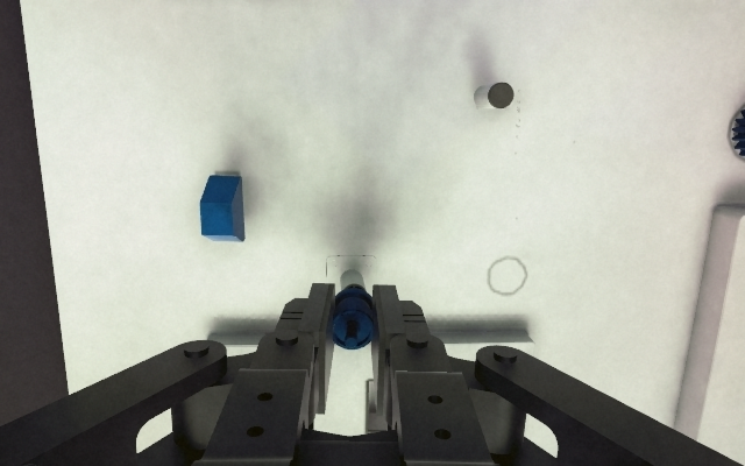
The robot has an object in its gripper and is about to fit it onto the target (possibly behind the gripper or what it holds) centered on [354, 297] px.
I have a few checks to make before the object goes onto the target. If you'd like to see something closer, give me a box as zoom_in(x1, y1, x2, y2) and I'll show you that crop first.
zoom_in(300, 260, 420, 380)
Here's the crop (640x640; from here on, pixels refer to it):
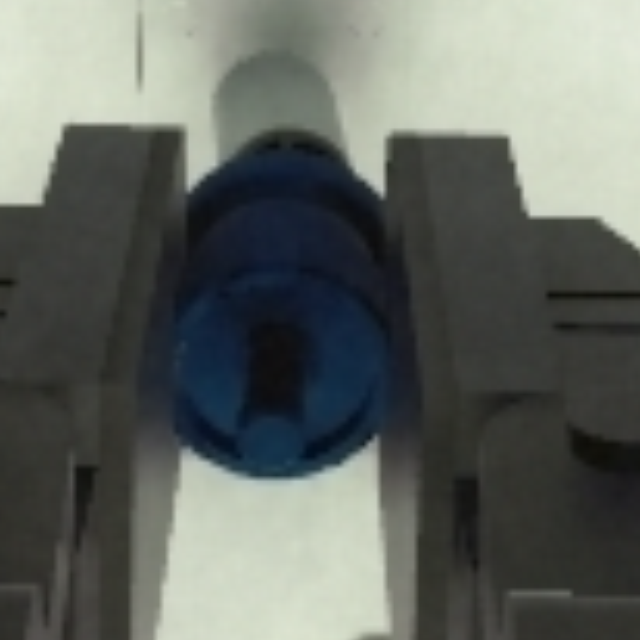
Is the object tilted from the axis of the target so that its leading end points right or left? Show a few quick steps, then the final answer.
Leading end at (284, 252)
20 mm back along its center line: (278, 417)
If it were straight, that would be at (299, 393)
The difference has a component of 24.1 px left
At about 18.95 px/mm, that's 24.1 / 18.95 = 1.3 mm
Its back end leans asin(1.3 / 20) = 4° that way, so its leading end points right
Answer: Right
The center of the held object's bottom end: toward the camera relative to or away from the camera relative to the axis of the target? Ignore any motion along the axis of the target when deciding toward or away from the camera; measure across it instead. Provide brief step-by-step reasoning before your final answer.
Leading end at (284, 252), target at (289, 201)
Gap along the axis ≈ 1.5 mm
Pushed straight on, it lands at (283, 242)
Its miss has a component of 40.6 px away from the camera
Scale that way ≈ 15.58 px/mm
Offset = 40.6 / 15.58 = 2.6 mm
Answer: Away
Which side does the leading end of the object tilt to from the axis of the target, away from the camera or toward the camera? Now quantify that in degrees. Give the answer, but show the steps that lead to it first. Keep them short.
Leading end at (284, 252)
20 mm back along its center line: (278, 417)
If it were straight, that would be at (299, 393)
The difference has a component of 22.1 px away from the camera
At about 17.49 px/mm, that's 22.1 / 17.49 = 1.3 mm
Its back end leans asin(1.3 / 20) = 4° that way, so its leading end points toward the camera
Answer: 4° toward
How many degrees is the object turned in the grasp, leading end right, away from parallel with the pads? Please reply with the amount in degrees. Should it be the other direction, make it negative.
0
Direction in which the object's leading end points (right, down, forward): [-0.02, -0.30, 0.95]
